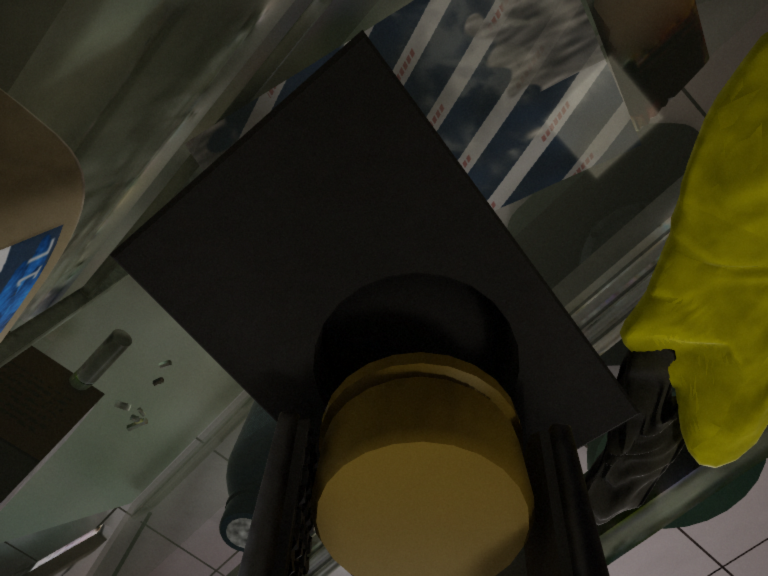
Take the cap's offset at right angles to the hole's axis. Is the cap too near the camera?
No

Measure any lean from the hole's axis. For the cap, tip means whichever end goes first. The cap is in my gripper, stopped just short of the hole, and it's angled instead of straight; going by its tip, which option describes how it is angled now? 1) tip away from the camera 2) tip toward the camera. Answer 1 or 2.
2

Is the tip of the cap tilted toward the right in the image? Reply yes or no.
yes

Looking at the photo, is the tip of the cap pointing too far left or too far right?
It's pointing too far right.
